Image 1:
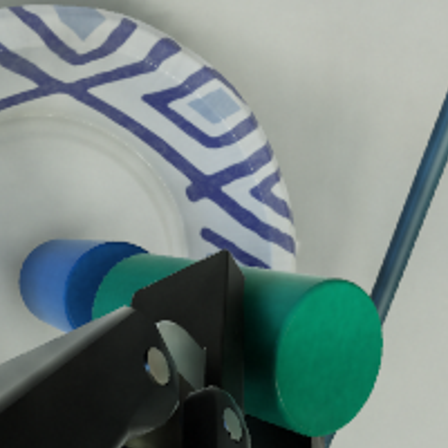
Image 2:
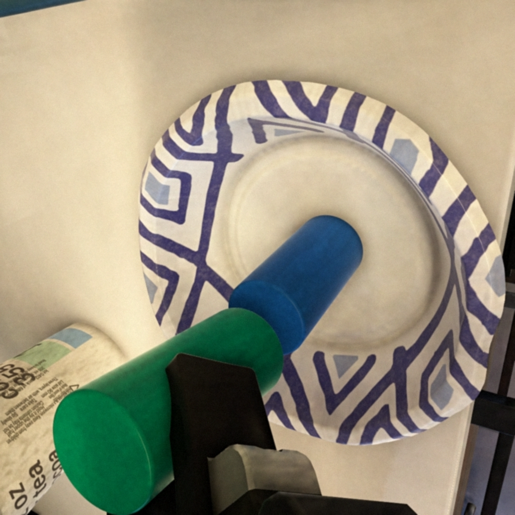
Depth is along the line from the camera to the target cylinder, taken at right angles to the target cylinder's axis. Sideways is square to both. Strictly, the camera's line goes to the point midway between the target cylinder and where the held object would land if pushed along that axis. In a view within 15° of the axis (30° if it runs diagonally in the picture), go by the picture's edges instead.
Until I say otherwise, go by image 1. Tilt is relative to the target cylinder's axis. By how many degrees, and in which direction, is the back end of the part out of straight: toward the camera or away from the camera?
13°, away from the camera

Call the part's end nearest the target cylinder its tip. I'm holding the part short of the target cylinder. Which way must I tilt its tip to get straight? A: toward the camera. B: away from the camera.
B

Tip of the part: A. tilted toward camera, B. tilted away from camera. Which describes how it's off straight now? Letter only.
A

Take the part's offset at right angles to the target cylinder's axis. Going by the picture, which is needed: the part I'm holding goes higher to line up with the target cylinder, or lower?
higher

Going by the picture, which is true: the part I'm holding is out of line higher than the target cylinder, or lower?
lower
